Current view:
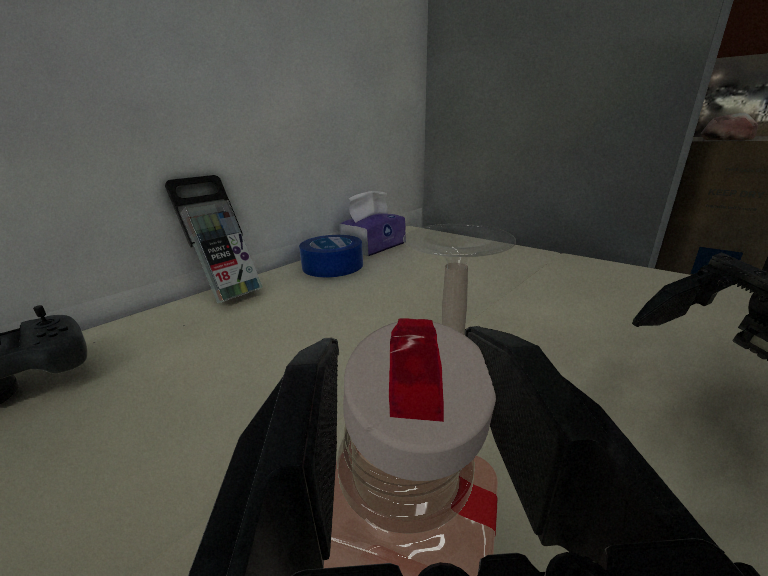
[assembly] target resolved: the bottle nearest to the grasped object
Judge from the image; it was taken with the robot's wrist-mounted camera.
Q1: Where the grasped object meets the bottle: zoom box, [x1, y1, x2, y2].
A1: [270, 210, 580, 520]
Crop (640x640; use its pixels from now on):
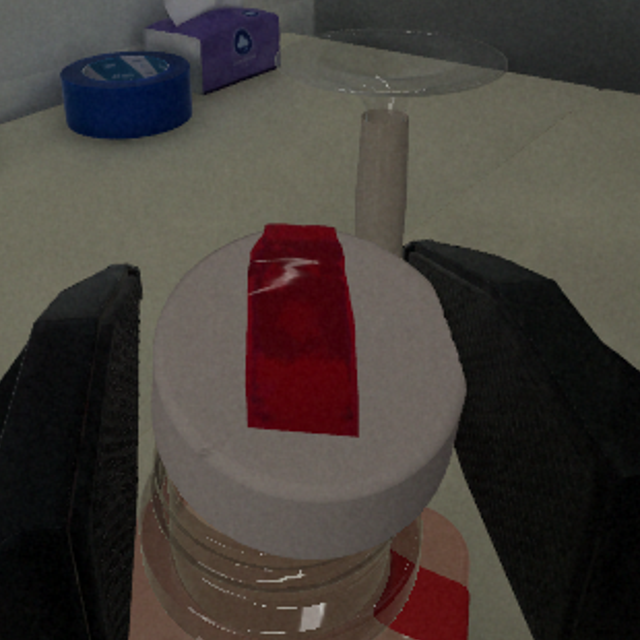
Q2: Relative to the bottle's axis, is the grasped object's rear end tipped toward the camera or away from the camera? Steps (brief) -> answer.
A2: Leading end at (302, 399)
10 mm back along its center line: (306, 358)
If it were straight, that would be at (302, 338)
The difference has a component of 16.5 px toward the camera
At about 5.02 px/mm, that's 16.5 / 5.02 = 3.3 mm
Its rear end leans asin(3.3 / 10) = 19° that way, so its leading end points away from the camera
So: Toward
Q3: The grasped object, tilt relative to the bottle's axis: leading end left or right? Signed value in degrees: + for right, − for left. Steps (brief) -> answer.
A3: Leading end at (302, 399)
10 mm back along its center line: (306, 358)
If it were straight, that would be at (302, 338)
The difference has a component of 3.7 px right
At about 7.88 px/mm, that's 3.7 / 7.88 = 0.5 mm
Its rear end leans asin(0.5 / 10) = 3° that way, so its leading end points left
So: -3
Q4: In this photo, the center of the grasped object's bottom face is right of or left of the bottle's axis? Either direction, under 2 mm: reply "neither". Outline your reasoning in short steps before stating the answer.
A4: Leading end at (302, 399), bottle at (278, 442)
Gap along the axis ≈ 8.4 mm
Pushed straight on, it lands at (301, 446)
Its miss has a component of 23.2 px right
Scale that way ≈ 7.17 px/mm
Offset = 23.2 / 7.17 = 3.2 mm
So: Right
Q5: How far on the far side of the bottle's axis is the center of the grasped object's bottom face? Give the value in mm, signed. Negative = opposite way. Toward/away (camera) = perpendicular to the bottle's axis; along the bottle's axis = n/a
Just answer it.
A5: -0.6
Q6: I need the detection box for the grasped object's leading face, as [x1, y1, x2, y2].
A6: [153, 280, 453, 560]
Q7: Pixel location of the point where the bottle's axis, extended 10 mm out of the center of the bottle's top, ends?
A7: (277, 386)
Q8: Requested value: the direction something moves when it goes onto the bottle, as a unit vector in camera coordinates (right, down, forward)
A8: [0.03, 0.91, 0.40]
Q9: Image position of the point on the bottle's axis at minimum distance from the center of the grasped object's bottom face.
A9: (277, 395)
